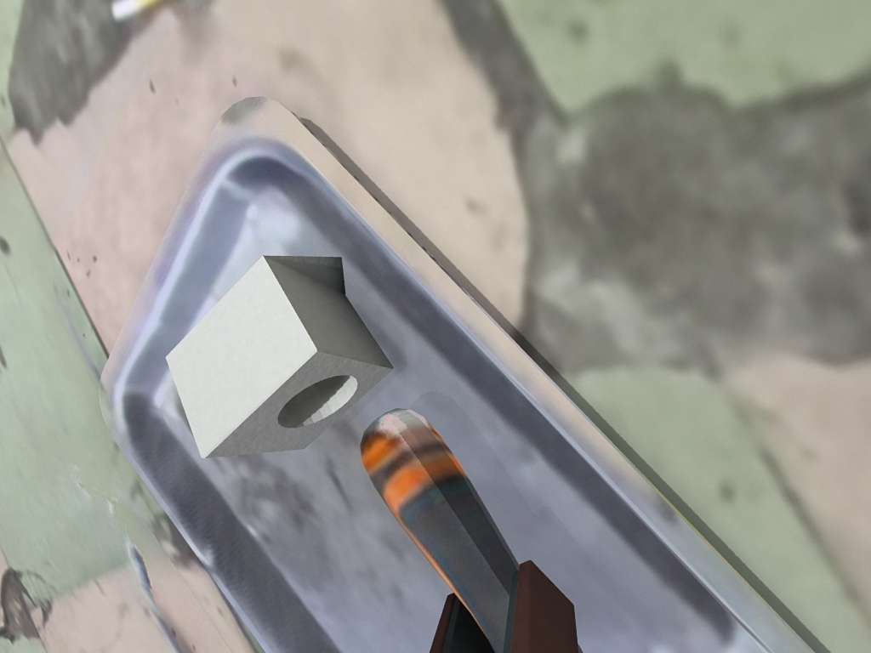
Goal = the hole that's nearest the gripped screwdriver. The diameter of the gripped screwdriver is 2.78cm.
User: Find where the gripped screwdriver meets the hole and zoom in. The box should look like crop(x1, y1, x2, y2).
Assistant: crop(140, 220, 570, 650)
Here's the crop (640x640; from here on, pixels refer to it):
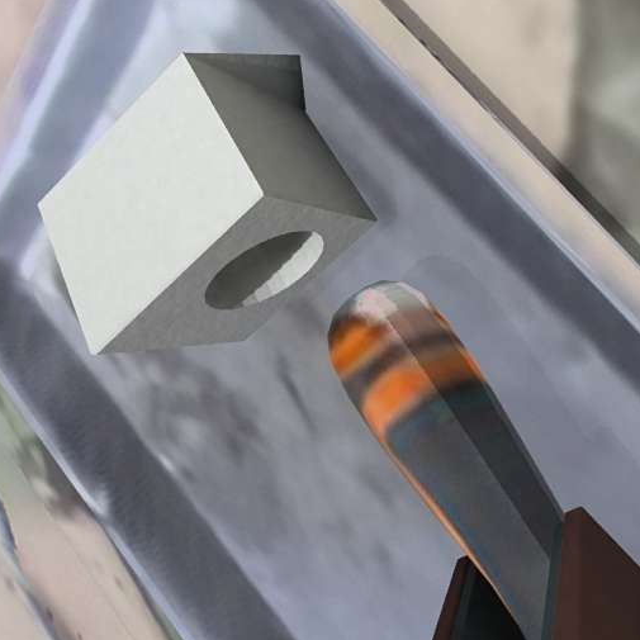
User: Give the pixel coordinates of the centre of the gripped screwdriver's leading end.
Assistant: [355, 294]
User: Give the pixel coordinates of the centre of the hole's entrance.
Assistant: [267, 271]
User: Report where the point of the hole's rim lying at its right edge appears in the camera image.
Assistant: [323, 239]
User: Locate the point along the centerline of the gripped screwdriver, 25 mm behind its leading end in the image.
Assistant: [416, 384]
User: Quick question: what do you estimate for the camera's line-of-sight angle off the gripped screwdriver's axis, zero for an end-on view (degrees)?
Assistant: 85.6
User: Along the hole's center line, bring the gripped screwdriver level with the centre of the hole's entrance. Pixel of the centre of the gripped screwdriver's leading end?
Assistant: [322, 240]
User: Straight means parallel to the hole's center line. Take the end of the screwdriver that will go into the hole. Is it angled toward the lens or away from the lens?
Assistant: Toward the lens
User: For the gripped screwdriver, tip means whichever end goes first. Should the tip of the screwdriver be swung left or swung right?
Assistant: It should be swung right.
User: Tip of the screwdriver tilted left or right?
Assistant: Left
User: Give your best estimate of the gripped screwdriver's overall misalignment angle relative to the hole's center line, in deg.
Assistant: 14.5
